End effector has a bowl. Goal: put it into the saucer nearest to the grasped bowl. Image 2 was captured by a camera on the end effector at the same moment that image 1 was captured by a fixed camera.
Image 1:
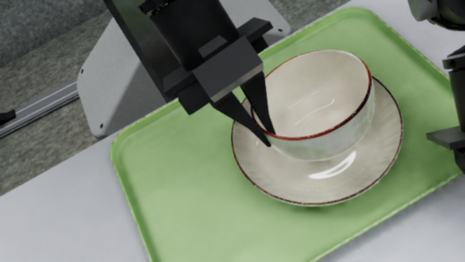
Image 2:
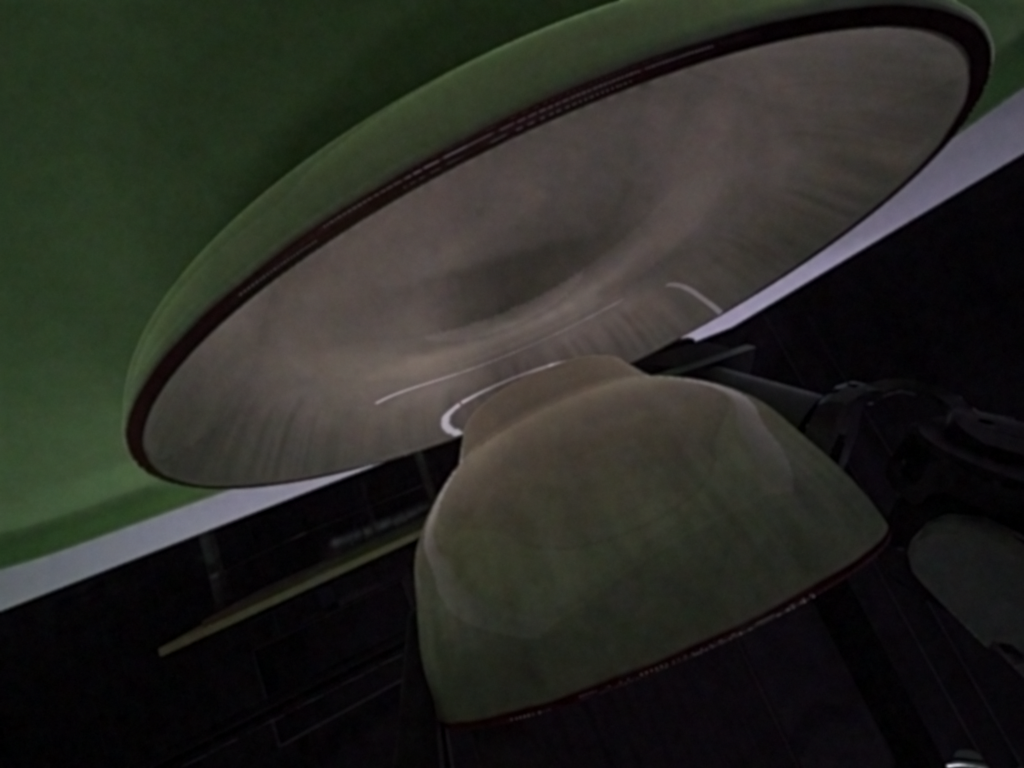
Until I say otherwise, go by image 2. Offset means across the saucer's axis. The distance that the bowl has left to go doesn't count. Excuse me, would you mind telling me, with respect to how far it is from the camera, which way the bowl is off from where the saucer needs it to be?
Too far from the camera

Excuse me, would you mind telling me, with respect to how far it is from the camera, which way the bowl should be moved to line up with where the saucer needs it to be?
Nearer the camera

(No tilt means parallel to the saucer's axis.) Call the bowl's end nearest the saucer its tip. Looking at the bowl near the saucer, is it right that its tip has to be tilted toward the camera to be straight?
Yes

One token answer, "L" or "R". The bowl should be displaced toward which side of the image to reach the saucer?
R

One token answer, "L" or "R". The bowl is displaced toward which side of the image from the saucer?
L

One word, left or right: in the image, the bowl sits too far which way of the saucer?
left
